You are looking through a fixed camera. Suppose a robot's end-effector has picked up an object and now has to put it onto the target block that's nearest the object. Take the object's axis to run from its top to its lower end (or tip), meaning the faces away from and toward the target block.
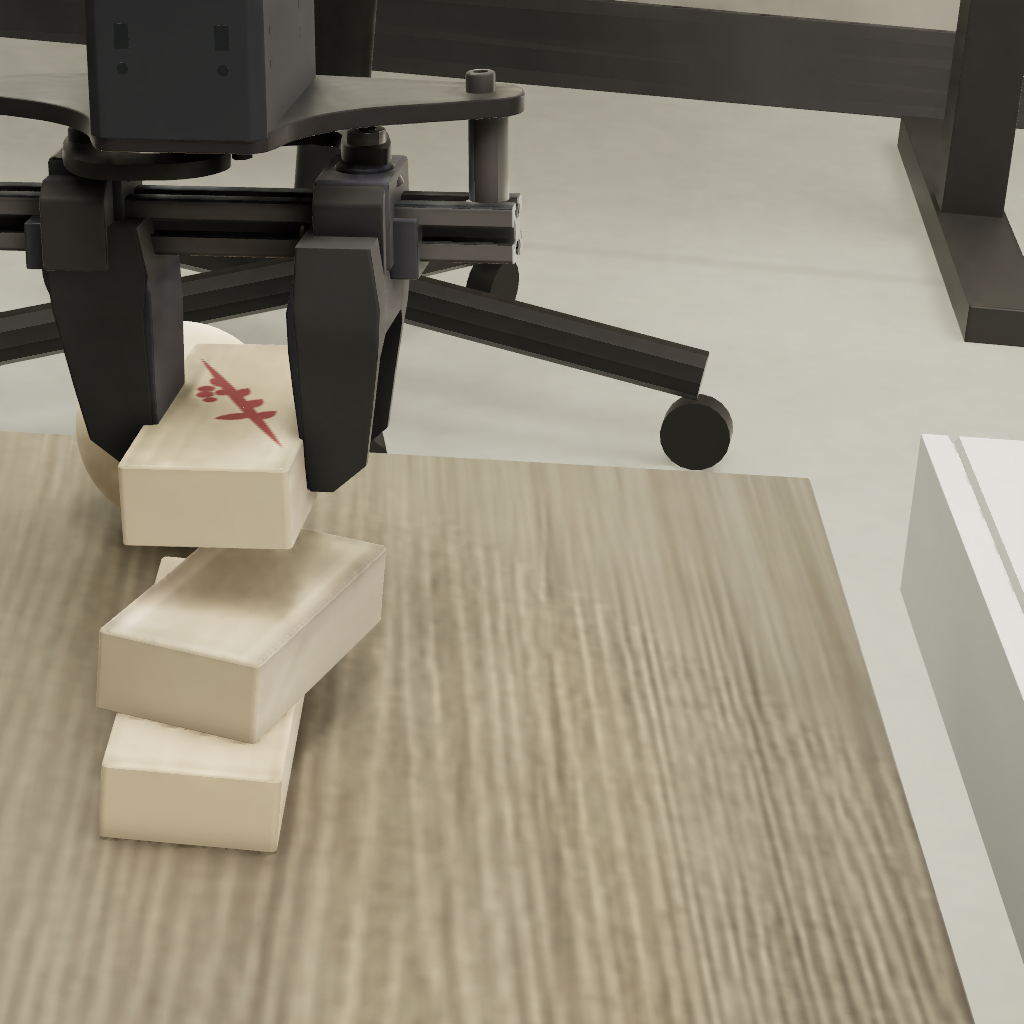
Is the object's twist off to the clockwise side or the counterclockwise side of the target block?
counterclockwise
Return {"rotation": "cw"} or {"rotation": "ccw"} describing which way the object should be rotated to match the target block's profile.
{"rotation": "cw"}
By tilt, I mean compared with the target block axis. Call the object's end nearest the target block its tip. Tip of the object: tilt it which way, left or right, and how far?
7° to the left
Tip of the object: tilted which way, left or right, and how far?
7° to the right
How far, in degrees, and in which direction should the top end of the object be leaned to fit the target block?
7° to the right
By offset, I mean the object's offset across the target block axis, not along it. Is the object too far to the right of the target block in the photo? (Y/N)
N
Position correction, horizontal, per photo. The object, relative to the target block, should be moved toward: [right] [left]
Right
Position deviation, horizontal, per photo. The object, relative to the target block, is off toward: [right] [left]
Left
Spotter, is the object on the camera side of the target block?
No
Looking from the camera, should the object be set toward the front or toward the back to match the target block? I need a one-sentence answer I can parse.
It should be set toward the front.
